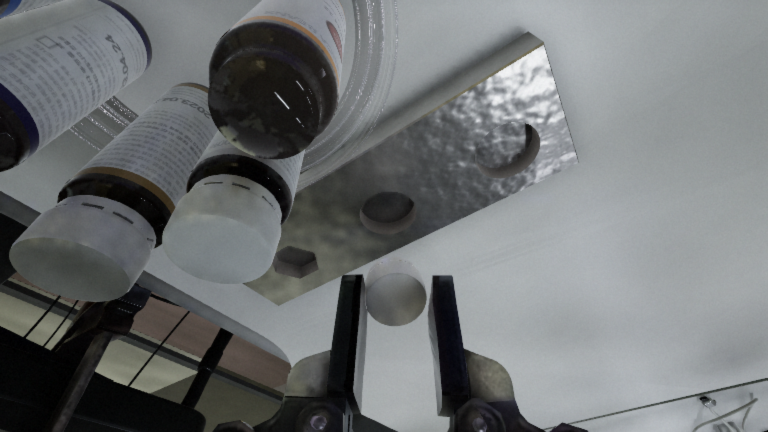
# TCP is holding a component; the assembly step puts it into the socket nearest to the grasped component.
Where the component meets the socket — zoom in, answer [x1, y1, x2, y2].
[260, 140, 480, 360]
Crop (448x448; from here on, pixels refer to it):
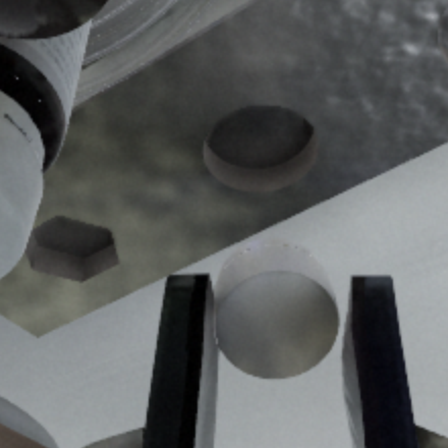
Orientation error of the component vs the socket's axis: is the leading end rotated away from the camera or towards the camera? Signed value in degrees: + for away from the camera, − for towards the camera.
+23.9
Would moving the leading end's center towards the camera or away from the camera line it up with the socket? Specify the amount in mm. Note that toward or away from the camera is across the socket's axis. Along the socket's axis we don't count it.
Towards, 2.2 mm
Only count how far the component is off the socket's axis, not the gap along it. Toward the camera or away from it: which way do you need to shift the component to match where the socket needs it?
Toward
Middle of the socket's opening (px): [261, 151]
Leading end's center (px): [271, 287]
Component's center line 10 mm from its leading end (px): [275, 316]
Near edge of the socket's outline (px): [256, 105]
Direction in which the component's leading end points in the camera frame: [-0.04, -0.30, 0.95]
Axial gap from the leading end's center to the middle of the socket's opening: 36.1 mm
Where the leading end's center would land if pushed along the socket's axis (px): [259, 158]
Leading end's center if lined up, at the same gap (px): [274, 280]
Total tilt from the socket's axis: 23.9°
